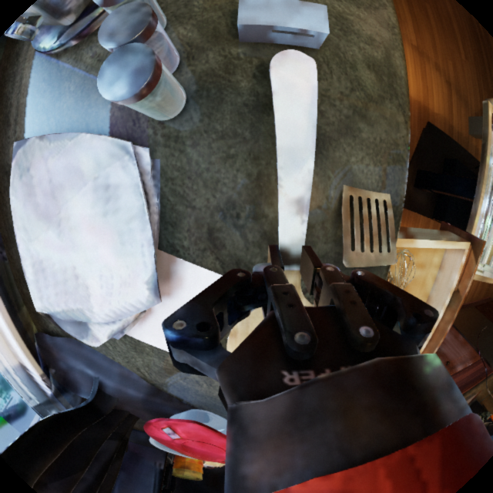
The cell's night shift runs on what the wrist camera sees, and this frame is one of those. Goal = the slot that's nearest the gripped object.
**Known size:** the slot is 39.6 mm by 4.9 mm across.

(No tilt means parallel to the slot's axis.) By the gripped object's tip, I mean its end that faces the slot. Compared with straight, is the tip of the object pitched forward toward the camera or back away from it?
The tip is pitched back away from the camera.
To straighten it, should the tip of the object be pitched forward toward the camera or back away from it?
The tip should be pitched forward toward the camera.
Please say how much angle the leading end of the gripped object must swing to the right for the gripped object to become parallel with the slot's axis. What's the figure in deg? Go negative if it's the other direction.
2
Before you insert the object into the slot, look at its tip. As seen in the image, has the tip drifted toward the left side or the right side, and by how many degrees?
The left side, 2 degrees
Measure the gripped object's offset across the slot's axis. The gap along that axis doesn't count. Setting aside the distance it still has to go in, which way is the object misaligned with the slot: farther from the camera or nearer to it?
Nearer
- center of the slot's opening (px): (293, 33)
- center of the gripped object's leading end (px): (292, 50)
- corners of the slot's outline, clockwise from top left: (272, 29), (315, 35), (313, 37), (271, 32)
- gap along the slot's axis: 30 mm
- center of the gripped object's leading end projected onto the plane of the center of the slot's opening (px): (292, 24)
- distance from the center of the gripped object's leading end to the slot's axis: 16 mm
